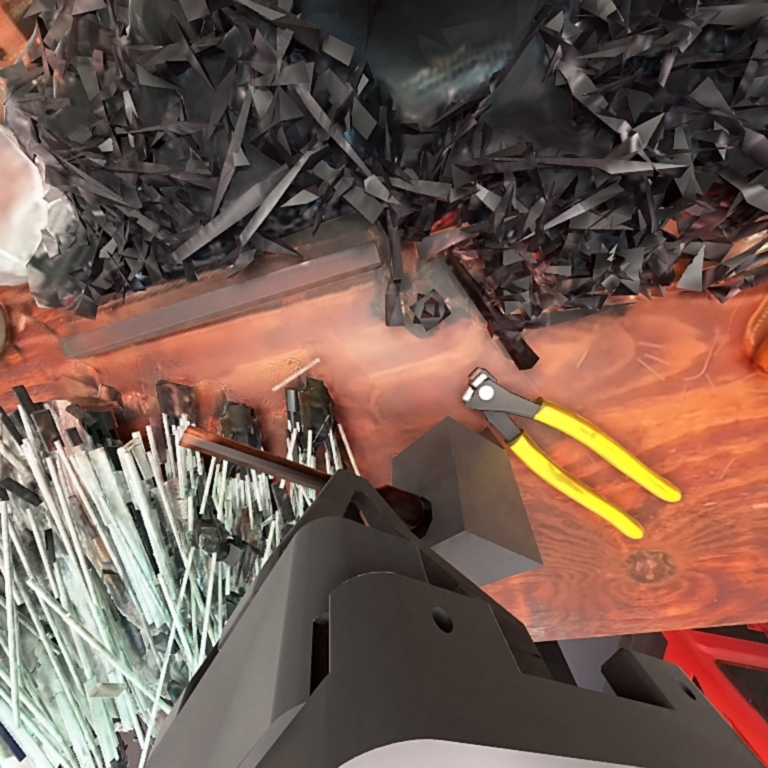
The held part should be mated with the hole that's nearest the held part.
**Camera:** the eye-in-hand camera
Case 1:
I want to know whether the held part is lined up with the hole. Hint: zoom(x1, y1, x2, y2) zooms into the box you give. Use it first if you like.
zoom(250, 460, 450, 660)
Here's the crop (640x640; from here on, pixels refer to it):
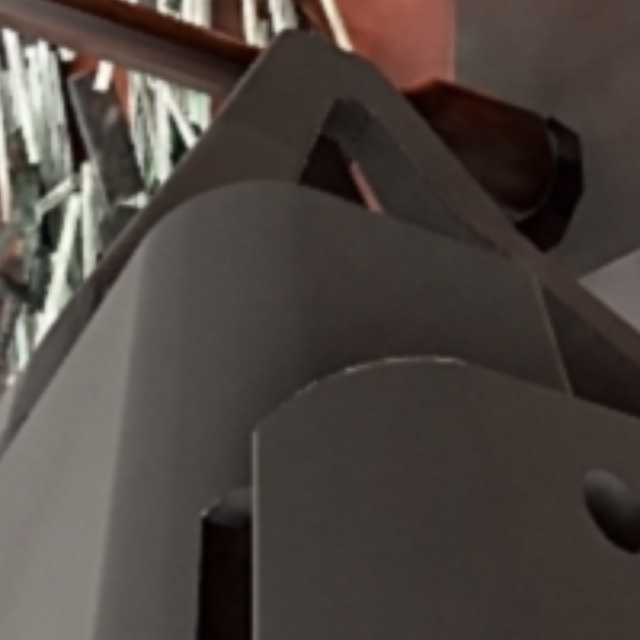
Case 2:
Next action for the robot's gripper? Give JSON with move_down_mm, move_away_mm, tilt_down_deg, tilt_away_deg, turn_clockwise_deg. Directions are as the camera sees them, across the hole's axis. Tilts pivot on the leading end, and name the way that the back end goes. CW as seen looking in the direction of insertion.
{"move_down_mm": 1.8, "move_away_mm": -0.5, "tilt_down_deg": -4, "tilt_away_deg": -2, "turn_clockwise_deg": 0}
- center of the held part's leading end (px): [531, 171]
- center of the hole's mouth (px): [537, 187]
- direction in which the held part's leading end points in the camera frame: [0.84, 0.42, 0.35]
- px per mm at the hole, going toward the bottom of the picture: 7.3
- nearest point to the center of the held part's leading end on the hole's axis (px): [529, 184]
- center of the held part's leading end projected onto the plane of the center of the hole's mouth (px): [539, 174]
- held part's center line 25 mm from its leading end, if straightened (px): [392, 111]
